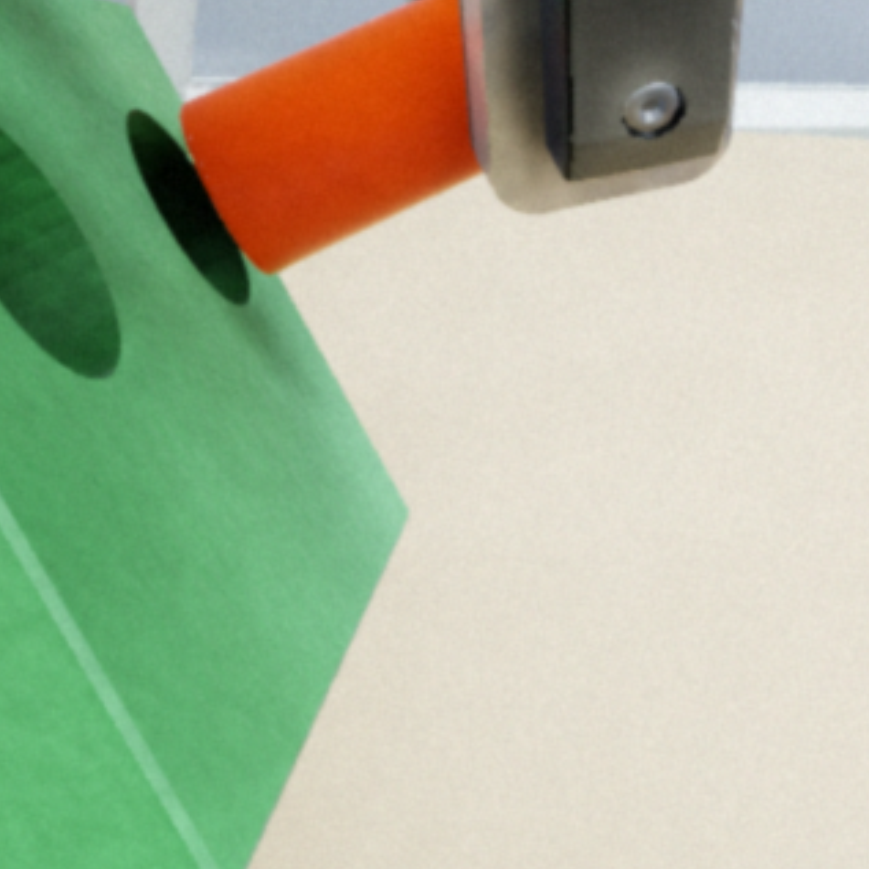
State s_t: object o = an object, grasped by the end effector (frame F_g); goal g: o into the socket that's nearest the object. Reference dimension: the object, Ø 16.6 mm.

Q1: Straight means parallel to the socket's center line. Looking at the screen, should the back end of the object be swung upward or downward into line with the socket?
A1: upward
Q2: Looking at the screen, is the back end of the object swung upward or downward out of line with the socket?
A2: downward
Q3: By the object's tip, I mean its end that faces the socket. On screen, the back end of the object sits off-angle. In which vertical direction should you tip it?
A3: Up
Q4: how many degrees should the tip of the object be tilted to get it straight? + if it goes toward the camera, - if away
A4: -3°
